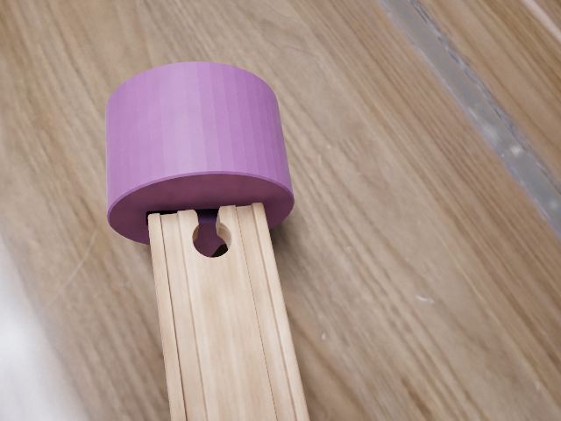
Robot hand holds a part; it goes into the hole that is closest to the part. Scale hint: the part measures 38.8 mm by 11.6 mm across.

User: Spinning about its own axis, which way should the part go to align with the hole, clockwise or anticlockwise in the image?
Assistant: It should go clockwise.
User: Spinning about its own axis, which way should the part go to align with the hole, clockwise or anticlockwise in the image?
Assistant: It should go clockwise.
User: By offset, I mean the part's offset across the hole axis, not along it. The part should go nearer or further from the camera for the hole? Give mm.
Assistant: Further, 5 mm.
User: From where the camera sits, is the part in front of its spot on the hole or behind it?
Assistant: in front
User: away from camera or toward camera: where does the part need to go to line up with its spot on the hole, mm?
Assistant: away from camera, 5 mm
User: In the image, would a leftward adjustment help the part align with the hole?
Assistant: Yes
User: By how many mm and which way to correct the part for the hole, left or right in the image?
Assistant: 1 mm left
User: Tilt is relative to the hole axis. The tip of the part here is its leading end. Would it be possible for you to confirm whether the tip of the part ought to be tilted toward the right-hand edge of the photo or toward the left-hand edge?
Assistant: It ought to be tilted toward the right-hand edge.
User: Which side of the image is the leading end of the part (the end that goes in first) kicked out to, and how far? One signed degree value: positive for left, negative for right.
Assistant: 4°
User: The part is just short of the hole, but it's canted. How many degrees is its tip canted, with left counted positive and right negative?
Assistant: +4°
